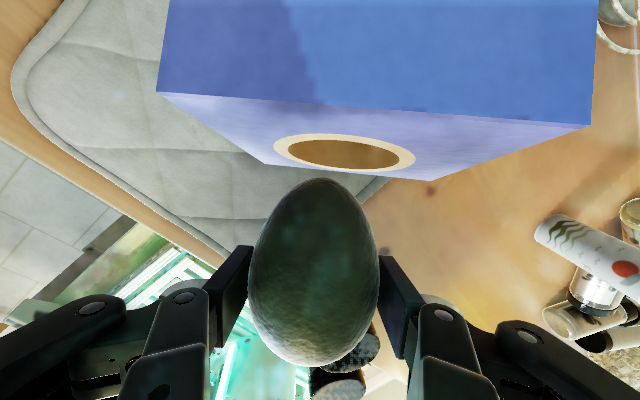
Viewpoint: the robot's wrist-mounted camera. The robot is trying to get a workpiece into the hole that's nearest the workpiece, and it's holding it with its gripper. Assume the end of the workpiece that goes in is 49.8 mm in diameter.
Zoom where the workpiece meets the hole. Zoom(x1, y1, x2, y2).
zoom(120, 20, 500, 400)
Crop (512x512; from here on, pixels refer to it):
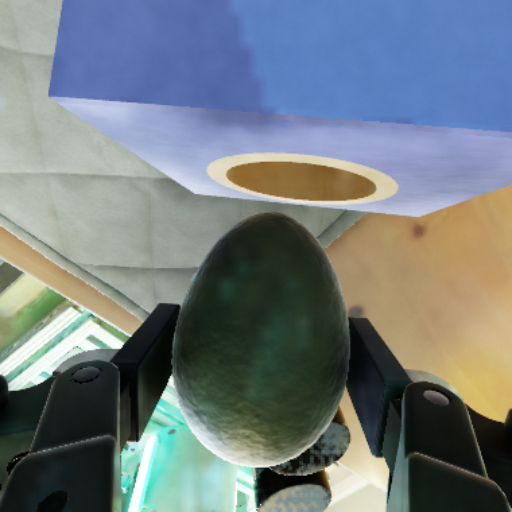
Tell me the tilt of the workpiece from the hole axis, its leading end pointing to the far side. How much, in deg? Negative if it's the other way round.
-1
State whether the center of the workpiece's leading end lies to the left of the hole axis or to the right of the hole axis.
Left
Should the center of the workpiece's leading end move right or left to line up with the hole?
Right
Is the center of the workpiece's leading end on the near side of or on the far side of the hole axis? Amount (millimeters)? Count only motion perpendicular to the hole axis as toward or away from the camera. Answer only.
Far side, 1.8 mm
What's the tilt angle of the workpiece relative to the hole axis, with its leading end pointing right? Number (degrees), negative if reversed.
-1
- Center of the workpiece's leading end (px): (274, 211)
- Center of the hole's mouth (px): (299, 185)
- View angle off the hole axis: 76°
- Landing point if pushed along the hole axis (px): (278, 184)
